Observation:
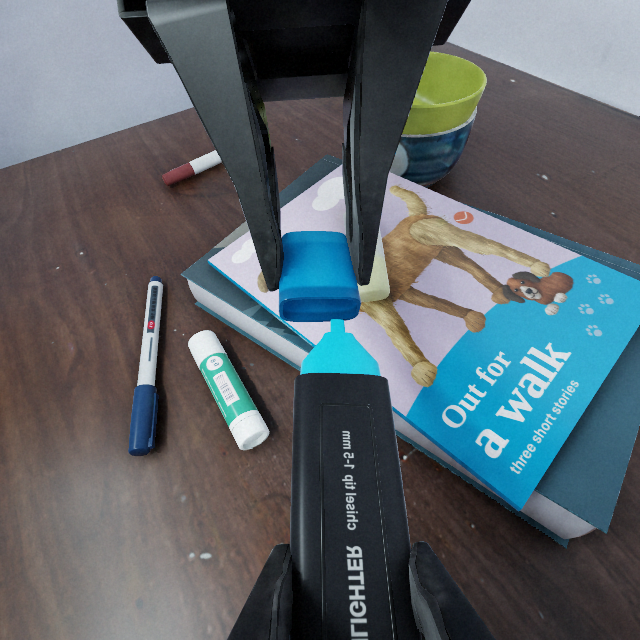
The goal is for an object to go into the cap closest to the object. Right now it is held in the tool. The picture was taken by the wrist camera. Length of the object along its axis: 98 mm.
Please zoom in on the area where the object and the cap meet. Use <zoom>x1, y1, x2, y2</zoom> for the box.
<zoom>250, 230, 440, 420</zoom>
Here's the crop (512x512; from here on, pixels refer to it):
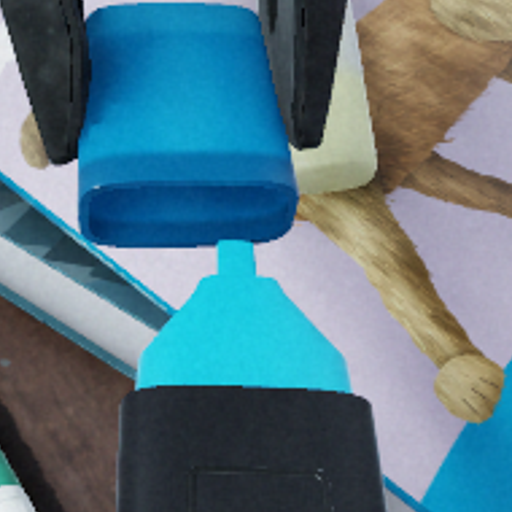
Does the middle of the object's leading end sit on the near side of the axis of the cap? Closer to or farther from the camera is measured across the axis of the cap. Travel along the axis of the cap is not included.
No
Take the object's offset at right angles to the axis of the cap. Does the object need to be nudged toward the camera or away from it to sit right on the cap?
Toward it
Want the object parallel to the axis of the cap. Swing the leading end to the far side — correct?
No
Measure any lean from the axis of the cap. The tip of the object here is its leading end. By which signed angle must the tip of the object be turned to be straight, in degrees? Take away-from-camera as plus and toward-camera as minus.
-5°
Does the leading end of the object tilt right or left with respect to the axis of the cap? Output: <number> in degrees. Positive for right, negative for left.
3
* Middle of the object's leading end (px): [234, 241]
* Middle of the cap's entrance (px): [188, 215]
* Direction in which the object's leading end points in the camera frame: [-0.01, -0.76, 0.65]
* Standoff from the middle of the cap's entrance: 1.9 mm
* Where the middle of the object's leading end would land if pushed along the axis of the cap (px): [233, 229]
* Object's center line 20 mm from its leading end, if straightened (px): [252, 385]
